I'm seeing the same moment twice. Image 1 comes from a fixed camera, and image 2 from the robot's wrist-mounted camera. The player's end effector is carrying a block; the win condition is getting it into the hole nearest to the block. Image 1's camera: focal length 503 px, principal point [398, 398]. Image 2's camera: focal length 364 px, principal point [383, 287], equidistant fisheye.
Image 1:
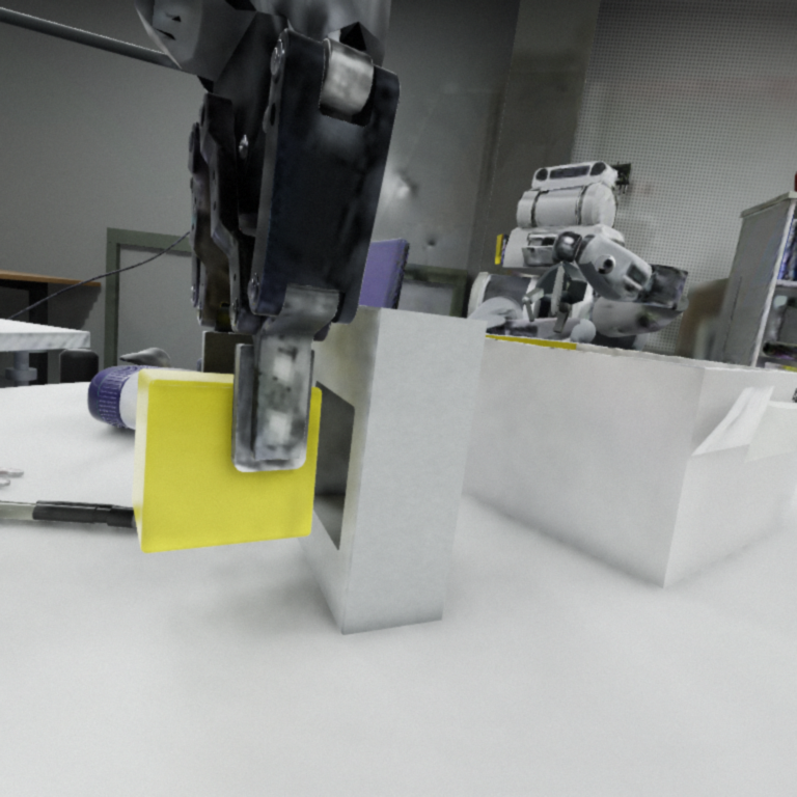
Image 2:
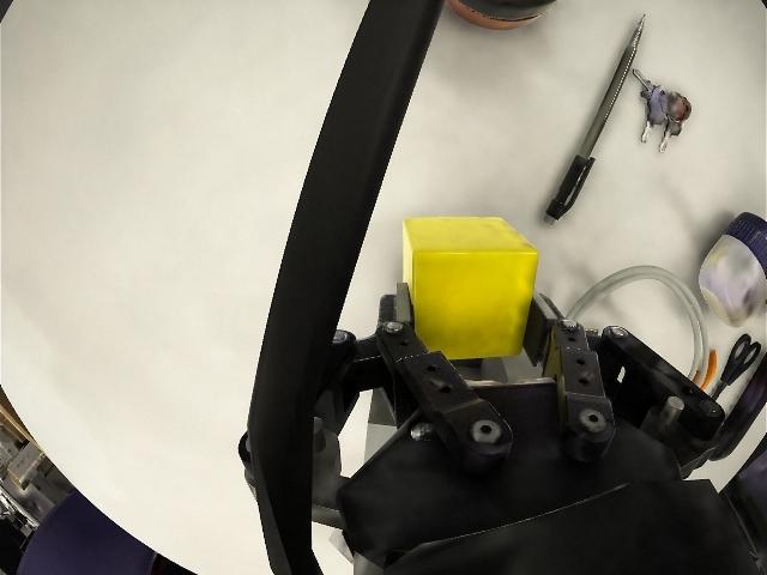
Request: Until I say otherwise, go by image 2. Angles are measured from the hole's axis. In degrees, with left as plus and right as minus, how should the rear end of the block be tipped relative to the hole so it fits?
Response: -6°
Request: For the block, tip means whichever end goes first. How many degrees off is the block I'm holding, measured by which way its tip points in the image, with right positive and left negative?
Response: 6°
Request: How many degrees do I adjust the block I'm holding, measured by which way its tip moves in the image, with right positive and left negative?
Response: -6°
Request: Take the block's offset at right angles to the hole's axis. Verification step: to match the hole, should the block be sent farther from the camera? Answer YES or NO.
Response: YES
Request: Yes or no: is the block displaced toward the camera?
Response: Yes
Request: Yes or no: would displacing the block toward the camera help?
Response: No
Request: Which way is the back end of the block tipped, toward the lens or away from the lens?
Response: Toward the lens
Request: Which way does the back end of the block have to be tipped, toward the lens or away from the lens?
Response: Away from the lens
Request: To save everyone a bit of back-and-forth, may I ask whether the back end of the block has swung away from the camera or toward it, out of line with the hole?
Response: Toward
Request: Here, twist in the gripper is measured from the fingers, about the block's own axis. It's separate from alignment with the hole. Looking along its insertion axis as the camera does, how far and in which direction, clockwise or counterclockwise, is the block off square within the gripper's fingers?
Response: It's 3° counterclockwise off square in the fingers.
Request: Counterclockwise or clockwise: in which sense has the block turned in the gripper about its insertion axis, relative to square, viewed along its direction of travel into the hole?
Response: Counterclockwise
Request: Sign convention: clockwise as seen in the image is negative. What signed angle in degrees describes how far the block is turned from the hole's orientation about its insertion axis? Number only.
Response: 6
